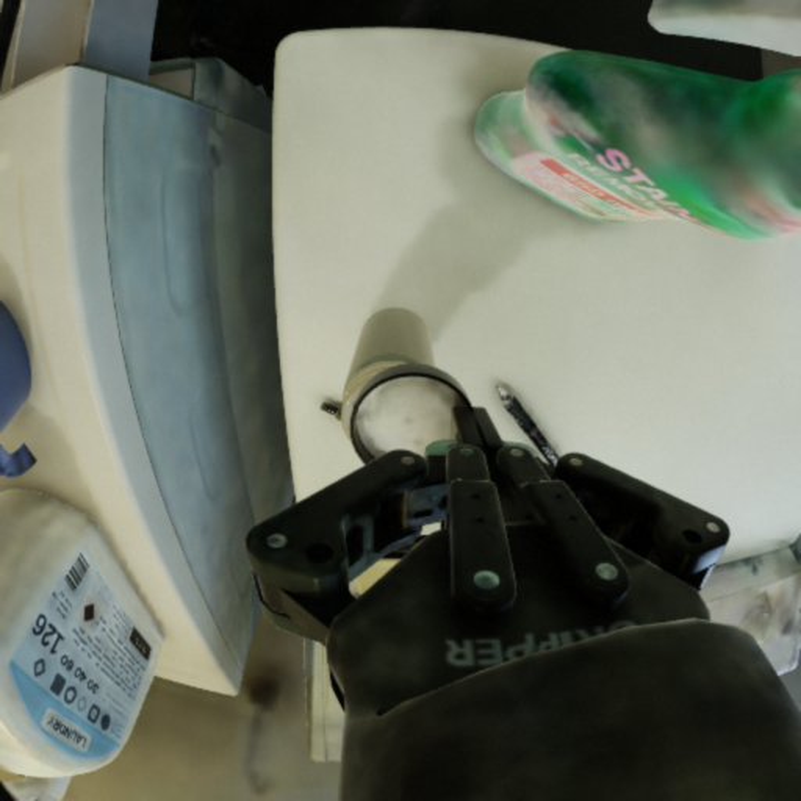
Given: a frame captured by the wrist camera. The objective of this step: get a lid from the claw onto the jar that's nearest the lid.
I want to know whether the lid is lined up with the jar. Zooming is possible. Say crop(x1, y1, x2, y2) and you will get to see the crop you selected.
crop(280, 300, 530, 550)
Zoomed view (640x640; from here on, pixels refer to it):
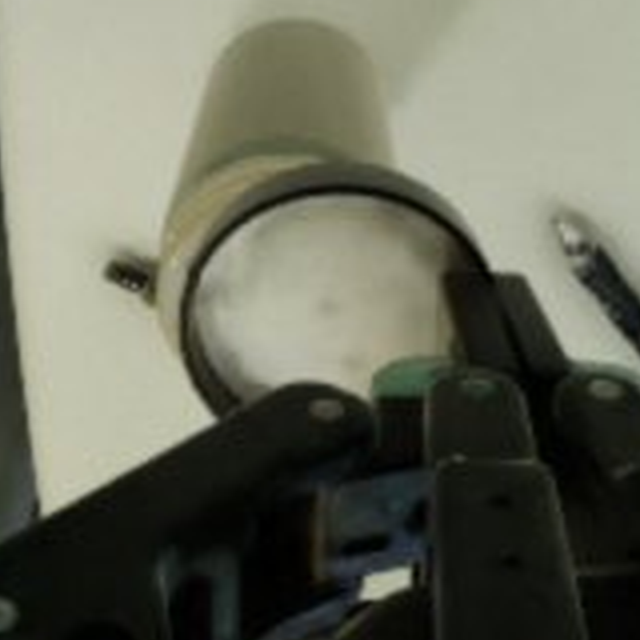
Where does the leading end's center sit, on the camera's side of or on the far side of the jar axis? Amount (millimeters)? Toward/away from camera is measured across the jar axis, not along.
Camera's side, 2.9 mm
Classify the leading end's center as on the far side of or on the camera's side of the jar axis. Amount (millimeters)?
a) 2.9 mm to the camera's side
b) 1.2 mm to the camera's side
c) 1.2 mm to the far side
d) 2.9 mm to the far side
a
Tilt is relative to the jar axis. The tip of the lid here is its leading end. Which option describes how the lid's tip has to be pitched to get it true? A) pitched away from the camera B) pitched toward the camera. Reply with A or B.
B
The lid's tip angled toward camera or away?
away
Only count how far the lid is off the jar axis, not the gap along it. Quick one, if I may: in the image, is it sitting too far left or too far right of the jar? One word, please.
right
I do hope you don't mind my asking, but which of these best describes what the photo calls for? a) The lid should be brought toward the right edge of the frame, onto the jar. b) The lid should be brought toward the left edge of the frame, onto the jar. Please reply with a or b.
b
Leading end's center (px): (339, 302)
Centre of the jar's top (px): (282, 309)
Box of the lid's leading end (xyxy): [186, 159, 490, 430]
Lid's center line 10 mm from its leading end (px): (341, 329)
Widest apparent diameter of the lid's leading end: 304 px
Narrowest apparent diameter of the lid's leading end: 269 px
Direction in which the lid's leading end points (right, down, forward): [0.00, -0.38, 0.93]
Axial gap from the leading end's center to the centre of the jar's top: 2.8 mm
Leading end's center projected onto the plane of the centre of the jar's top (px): (339, 294)
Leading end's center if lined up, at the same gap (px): (281, 317)
